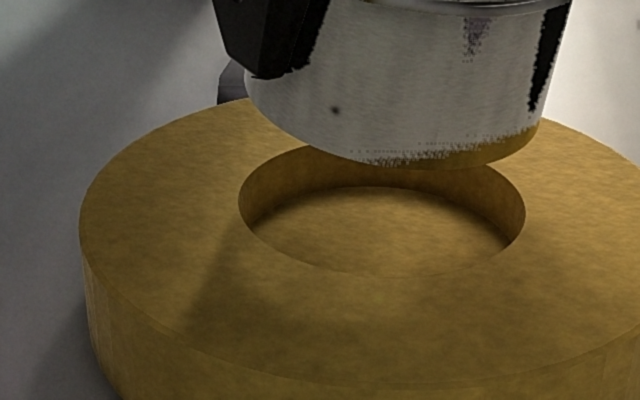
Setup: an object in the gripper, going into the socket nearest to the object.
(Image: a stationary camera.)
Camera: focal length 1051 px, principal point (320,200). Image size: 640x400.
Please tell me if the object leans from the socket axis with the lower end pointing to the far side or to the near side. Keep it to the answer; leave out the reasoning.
Far side

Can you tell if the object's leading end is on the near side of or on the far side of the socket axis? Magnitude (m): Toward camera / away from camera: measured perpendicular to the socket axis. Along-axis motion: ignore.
0.000 m
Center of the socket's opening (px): (381,199)
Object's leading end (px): (392,89)
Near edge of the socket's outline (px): (376,276)
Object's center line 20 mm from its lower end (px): (407,5)
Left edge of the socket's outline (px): (239,191)
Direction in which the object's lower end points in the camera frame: [-0.12, 0.82, 0.56]
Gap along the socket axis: 0.028 m
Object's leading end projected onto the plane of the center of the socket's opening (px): (386,199)
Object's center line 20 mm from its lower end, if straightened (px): (397,1)
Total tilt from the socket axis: 8°
